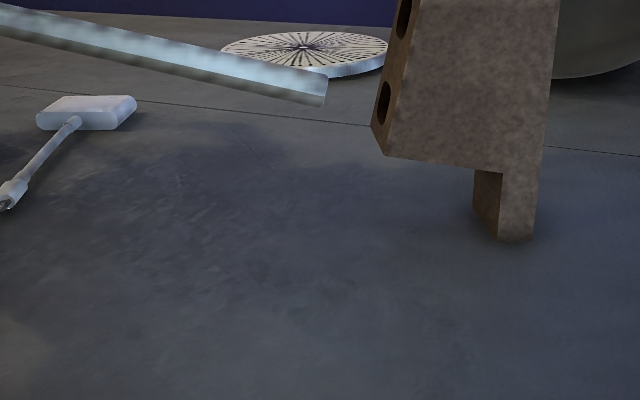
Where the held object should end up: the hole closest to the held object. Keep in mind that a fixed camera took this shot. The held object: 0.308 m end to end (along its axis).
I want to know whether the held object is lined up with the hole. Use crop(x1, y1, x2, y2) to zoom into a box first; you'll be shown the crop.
crop(210, 0, 430, 220)
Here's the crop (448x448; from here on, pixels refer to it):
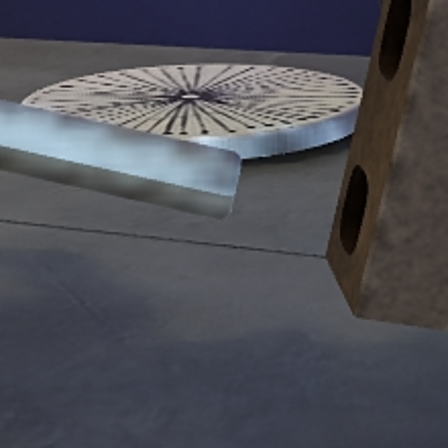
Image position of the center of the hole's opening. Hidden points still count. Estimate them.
(353, 209)
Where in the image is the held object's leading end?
(236, 187)
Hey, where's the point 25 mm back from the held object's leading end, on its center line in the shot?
(59, 152)
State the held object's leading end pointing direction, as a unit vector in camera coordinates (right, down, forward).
[0.98, 0.19, 0.03]
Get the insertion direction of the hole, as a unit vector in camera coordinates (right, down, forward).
[0.98, 0.13, 0.16]
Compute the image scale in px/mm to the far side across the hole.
1.7
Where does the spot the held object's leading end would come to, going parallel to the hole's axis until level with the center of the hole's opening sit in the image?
(345, 204)
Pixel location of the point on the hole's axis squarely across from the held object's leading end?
(241, 192)
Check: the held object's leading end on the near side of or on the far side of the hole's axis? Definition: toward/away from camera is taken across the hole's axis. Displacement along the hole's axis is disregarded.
far side
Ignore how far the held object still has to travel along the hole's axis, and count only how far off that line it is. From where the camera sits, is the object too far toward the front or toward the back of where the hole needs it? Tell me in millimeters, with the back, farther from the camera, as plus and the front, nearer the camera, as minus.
+5.4 mm
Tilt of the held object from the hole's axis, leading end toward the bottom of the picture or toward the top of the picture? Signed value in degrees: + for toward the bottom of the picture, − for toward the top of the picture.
2
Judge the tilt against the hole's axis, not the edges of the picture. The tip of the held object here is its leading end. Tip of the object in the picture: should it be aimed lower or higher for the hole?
higher
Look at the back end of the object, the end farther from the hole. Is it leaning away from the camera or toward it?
Away
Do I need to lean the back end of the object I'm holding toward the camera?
Yes.
